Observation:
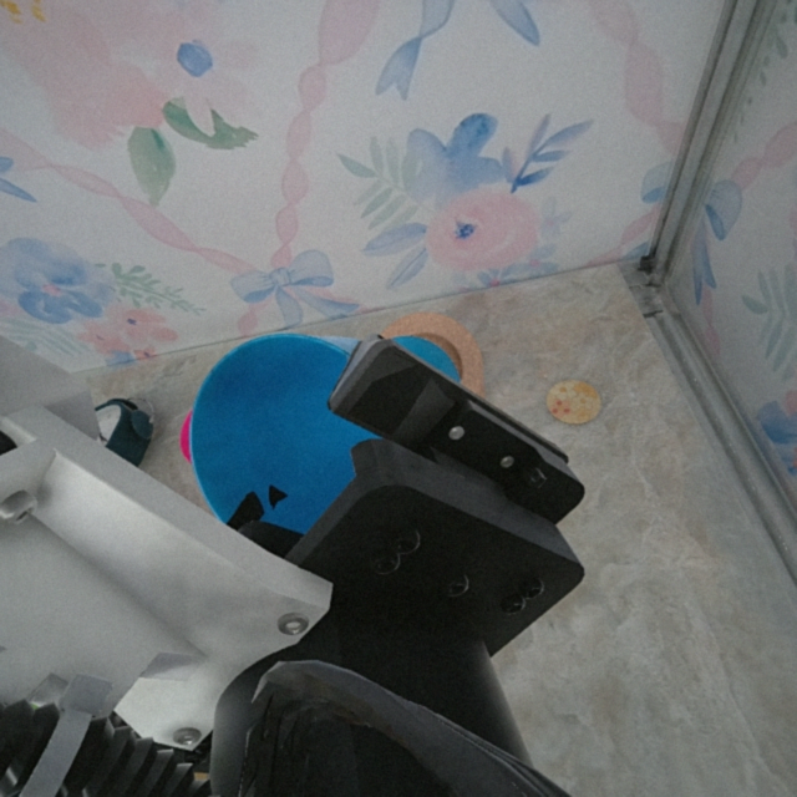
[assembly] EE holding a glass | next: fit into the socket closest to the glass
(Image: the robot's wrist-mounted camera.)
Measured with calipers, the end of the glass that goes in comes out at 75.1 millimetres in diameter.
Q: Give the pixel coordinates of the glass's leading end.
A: x=407, y=390
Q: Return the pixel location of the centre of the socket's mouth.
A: x=424, y=370
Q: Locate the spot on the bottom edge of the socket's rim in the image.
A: x=424, y=408
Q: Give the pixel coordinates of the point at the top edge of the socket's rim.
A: x=424, y=332
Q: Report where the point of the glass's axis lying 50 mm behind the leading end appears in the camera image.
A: x=386, y=401
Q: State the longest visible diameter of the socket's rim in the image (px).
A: 76 px
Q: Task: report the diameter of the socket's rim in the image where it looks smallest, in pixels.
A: 75 px
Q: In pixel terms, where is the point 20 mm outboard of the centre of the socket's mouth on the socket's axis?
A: x=422, y=371
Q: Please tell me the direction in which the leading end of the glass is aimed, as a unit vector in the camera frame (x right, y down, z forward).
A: [0.27, -0.14, 0.95]
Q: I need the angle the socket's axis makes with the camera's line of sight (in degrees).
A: 6°
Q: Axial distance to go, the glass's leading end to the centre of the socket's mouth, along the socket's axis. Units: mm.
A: Hard to tell when looking along the axis: probably 124 to 172 mm. A side view would settle it.
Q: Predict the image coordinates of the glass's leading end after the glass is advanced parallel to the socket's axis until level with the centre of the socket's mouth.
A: x=430, y=379
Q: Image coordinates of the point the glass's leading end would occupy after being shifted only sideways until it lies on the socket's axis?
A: x=398, y=376
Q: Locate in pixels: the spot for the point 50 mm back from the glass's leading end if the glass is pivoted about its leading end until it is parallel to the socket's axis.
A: x=394, y=396
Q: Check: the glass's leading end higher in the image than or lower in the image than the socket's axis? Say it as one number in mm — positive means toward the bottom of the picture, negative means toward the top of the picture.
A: 9.6
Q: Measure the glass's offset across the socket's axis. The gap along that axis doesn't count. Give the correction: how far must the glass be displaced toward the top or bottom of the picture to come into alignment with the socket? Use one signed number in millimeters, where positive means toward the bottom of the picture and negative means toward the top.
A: -9.6 mm
